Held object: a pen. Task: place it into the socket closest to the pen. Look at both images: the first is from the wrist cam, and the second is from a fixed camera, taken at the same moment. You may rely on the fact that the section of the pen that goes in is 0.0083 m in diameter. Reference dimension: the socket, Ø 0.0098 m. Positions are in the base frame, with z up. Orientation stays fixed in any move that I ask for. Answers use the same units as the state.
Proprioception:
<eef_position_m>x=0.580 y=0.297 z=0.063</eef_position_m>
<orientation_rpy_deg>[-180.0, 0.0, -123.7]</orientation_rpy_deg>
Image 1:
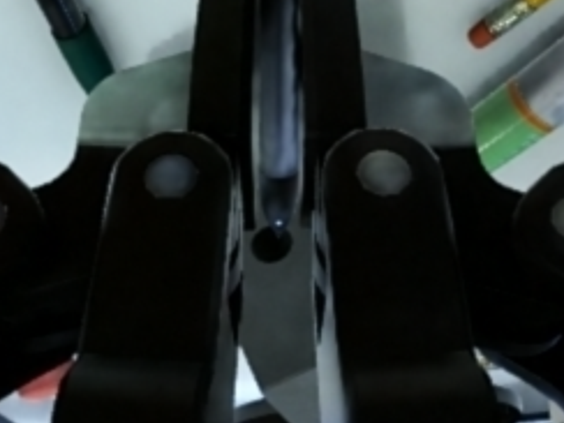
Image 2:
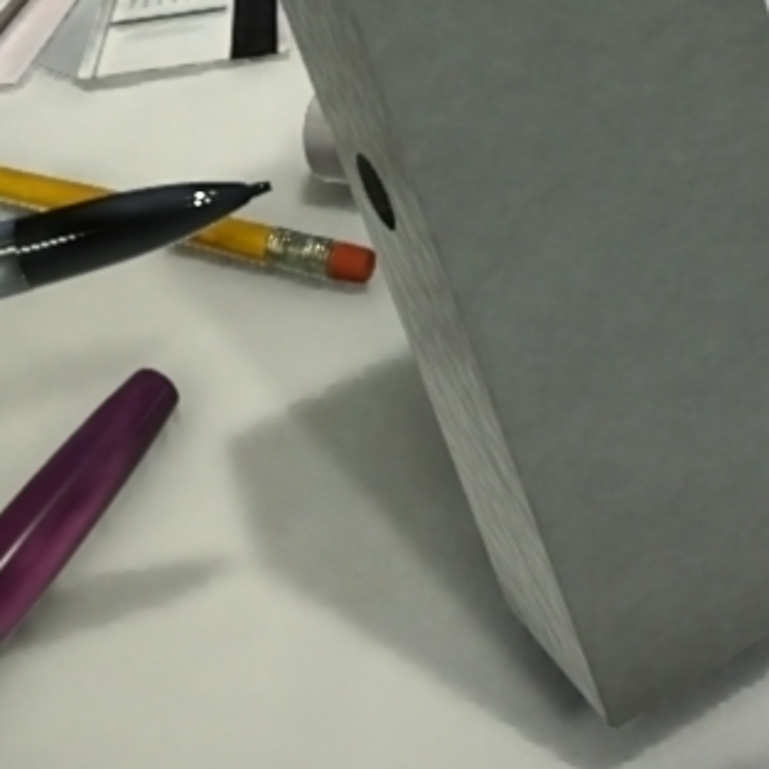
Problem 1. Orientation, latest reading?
[-180.0, 0.0, -123.7]
